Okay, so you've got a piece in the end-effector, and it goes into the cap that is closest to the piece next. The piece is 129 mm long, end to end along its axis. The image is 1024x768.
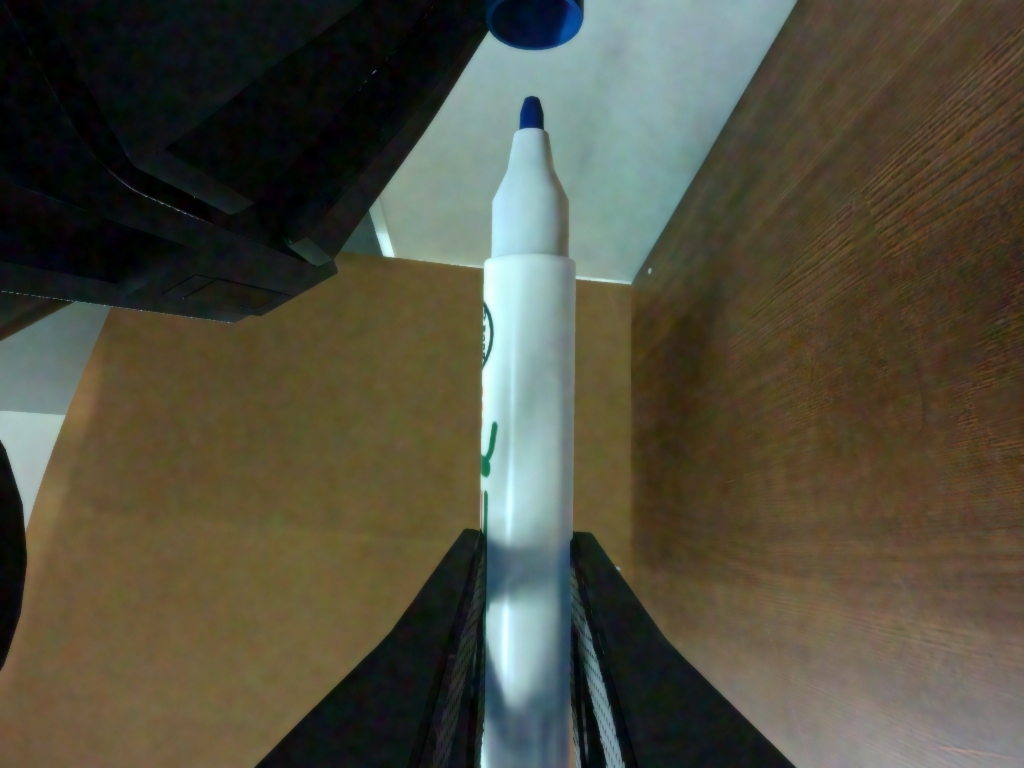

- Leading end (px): (531, 95)
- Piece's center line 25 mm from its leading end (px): (529, 247)
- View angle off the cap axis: 58°
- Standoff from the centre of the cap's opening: 9.1 mm
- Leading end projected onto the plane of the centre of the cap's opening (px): (533, 40)
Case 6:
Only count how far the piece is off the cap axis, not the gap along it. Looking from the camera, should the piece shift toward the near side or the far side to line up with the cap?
Near side
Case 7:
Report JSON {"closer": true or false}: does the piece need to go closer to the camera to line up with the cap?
{"closer": true}
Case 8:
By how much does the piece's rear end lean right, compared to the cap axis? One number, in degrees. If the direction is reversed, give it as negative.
0
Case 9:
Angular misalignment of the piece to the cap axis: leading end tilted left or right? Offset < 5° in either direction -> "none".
none
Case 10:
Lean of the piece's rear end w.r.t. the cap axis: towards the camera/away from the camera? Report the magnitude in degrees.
0°
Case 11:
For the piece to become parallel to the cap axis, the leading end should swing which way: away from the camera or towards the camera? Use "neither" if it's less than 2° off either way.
neither
